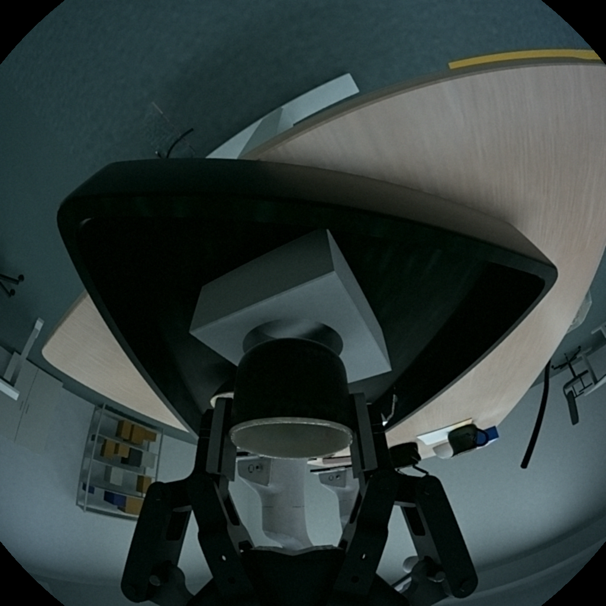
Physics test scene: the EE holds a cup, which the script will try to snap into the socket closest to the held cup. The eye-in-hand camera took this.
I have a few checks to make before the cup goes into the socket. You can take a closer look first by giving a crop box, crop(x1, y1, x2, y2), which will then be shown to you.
crop(190, 260, 420, 490)
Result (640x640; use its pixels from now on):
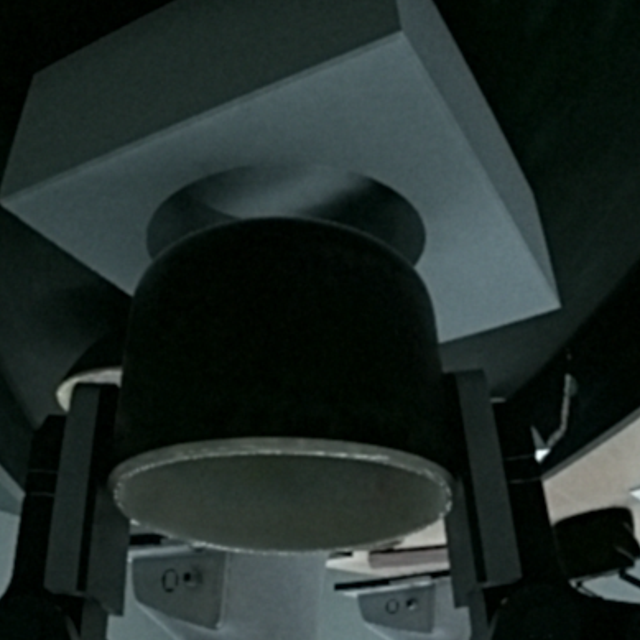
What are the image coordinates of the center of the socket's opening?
[286, 250]
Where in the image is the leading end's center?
[282, 295]
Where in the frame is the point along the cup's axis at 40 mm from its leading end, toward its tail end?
[280, 491]
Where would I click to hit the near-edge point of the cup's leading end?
[281, 208]
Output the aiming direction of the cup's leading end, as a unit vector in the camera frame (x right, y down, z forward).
[-0.01, -0.67, 0.74]
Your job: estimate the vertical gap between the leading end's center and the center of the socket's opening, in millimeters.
12.2 mm
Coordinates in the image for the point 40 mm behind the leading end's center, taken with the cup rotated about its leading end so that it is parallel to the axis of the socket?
[286, 498]
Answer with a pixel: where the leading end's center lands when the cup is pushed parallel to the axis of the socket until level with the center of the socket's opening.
[282, 243]
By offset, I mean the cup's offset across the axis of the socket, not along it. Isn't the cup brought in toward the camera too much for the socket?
Yes
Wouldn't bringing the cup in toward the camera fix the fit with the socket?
No
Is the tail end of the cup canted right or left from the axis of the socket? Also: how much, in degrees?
Left, 1°
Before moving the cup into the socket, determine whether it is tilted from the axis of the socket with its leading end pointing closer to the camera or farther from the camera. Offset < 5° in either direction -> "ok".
Farther
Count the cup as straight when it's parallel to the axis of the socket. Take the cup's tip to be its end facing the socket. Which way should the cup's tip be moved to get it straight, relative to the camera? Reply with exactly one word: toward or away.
toward
